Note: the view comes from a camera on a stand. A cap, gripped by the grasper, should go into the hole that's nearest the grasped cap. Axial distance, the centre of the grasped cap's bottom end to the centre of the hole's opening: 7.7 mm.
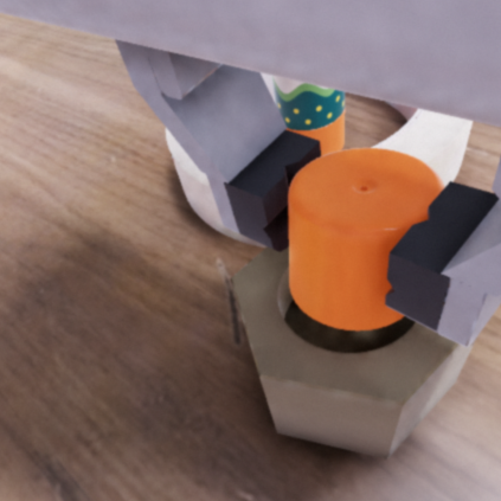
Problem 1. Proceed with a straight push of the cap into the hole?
No. Tilt the cap's top 3° to the left and 8° toward the viewer, pivoting on its bottom. Move the cap 3 mm away from the viewer. Then guide it straight in.
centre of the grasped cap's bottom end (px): (352,282)
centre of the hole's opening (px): (347,291)
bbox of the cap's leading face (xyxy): [289, 242, 418, 331]
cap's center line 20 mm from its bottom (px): (362,205)
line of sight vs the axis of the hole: 36°
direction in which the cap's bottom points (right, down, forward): [0.14, 0.66, 0.74]
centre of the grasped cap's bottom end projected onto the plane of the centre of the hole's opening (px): (351,303)
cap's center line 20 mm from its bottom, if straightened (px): (355,215)
